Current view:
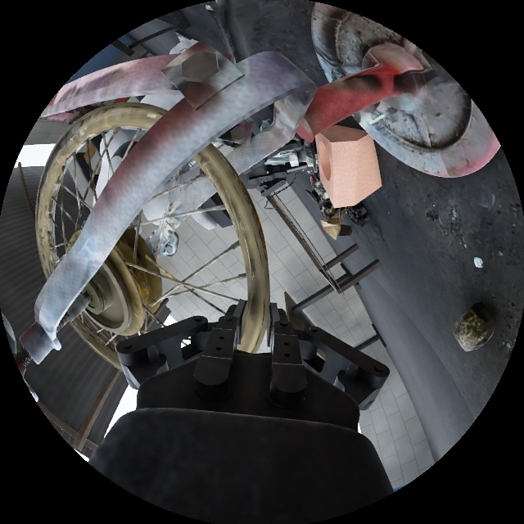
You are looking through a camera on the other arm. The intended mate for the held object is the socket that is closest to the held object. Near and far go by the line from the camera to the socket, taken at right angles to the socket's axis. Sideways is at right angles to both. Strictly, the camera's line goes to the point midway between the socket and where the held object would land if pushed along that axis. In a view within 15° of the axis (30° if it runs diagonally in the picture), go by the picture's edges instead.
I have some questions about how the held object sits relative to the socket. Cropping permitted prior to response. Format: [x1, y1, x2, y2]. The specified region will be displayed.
[260, 70, 380, 190]
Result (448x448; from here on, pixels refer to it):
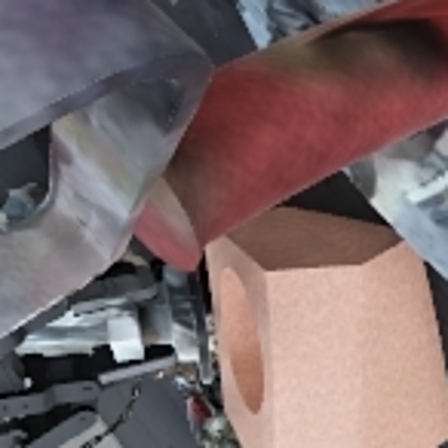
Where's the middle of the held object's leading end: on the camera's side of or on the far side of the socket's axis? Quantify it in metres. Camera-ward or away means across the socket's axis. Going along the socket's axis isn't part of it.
Can't tell exactly from this view: probably between 0.0380 m to the camera's side and 0.0100 m to the camera's side. I'd look again from closer, or from another side.
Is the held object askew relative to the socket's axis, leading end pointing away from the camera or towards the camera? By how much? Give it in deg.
8 degrees towards
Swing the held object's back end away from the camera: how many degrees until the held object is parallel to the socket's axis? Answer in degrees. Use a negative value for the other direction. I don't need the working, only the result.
-8
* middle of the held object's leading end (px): [202, 309]
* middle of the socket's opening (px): [240, 341]
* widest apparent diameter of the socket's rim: 150 px
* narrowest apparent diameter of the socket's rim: 34 px
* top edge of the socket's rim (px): [225, 267]
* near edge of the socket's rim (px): [259, 340]
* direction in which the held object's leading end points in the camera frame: [0.95, -0.03, -0.31]
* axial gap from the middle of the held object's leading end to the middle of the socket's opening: 0.0187 m
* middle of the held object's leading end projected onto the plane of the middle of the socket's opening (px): [241, 304]
